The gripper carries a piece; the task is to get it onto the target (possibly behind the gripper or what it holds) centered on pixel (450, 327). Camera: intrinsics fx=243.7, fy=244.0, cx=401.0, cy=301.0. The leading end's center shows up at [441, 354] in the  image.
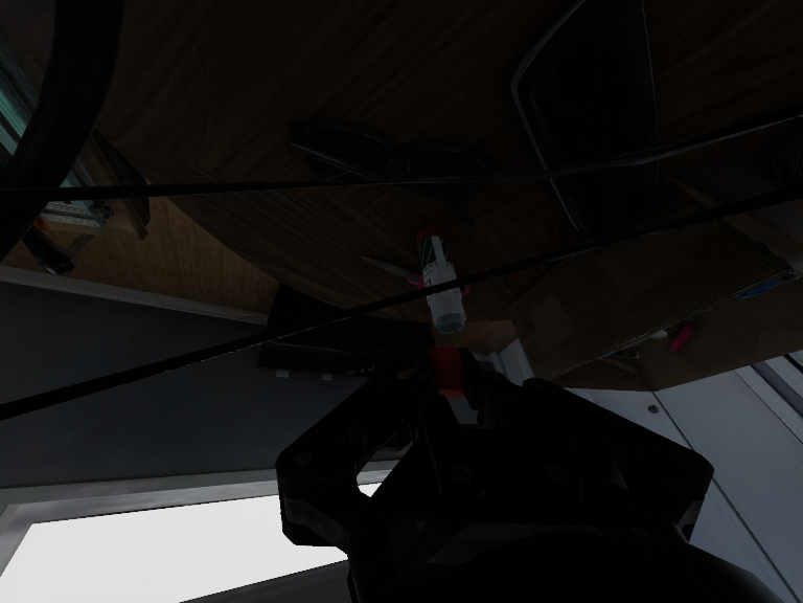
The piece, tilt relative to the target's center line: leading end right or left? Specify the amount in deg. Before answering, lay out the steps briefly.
Leading end at [441, 354]
20 mm back along its center line: [444, 384]
If it were straight, that would be at [446, 384]
The difference has a component of 2.3 px left
At about 1.59 px/mm, that's 2.3 / 1.59 = 1.4 mm
Its back end leans asin(1.4 / 20) = 4° that way, so its leading end points right
Final answer: right, 4°

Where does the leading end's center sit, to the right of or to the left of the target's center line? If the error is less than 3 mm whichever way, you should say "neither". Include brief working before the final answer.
Leading end at [441, 354], target at [450, 327]
Gap along the axis ≈ 18.2 mm
Pushed straight on, it lands at [436, 331]
Its miss has a component of 14.7 px left
Scale that way ≈ 1.41 px/mm
Offset = 14.7 / 1.41 = 10.4 mm
Final answer: left

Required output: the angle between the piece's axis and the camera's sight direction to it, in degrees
66°

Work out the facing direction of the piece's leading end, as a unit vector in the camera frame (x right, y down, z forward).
[0.00, -0.81, 0.59]

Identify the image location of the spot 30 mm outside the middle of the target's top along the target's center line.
[460, 367]

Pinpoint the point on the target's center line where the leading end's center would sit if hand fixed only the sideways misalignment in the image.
[456, 350]

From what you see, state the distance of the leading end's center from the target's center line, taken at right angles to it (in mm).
10.6 mm
